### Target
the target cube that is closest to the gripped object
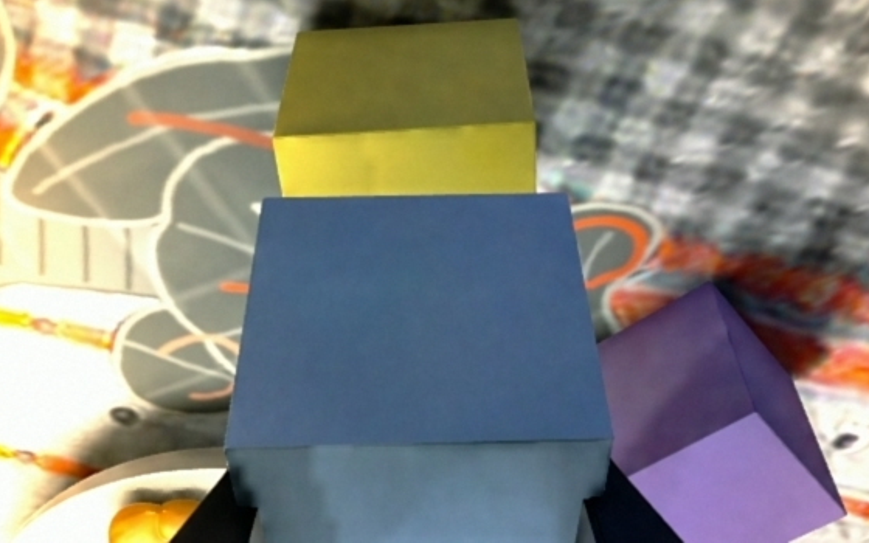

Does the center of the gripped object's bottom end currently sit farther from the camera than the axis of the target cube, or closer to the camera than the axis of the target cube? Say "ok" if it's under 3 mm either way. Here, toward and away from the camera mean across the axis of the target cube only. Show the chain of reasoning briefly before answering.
Leading end at [417, 302], target cube at [413, 234]
Gap along the axis ≈ 37.7 mm
Pushed straight on, it lands at [418, 203]
Its miss has a component of 31.1 px closer to the camera
Scale that way ≈ 3.33 px/mm
Offset = 31.1 / 3.33 = 9.3 mm
Answer: closer
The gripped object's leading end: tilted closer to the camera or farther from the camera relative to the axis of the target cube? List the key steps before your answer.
If it were straight, the gripped object would be seen about 40° from end-on
It's seen about 46° from end-on
Its tail end leans 46 - 40 = 6° farther from the camera, so its leading end points closer to the camera
Answer: closer
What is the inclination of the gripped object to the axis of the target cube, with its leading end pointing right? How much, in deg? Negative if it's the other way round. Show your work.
Leading end at [417, 302]
50 mm back along its center line: [421, 504]
If it were straight, that would be at [416, 486]
The difference has a component of 5.3 px right
At about 5.69 px/mm, that's 5.3 / 5.69 = 0.9 mm
Its tail end leans asin(0.9 / 50) = 1° that way, so its leading end points left
Answer: -1
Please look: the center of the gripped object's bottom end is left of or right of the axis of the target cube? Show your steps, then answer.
Leading end at [417, 302], target cube at [413, 234]
Gap along the axis ≈ 37.7 mm
Pushed straight on, it lands at [418, 203]
Its miss has a component of 4.3 px right
Scale that way ≈ 4.07 px/mm
Offset = 4.3 / 4.07 = 1.1 mm
Answer: right
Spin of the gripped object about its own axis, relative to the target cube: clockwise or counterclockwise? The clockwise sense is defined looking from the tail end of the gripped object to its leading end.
clockwise
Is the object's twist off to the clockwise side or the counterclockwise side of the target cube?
clockwise
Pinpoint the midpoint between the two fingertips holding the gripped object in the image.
[426, 390]
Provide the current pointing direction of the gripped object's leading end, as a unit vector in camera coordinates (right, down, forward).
[-0.04, -0.67, 0.74]
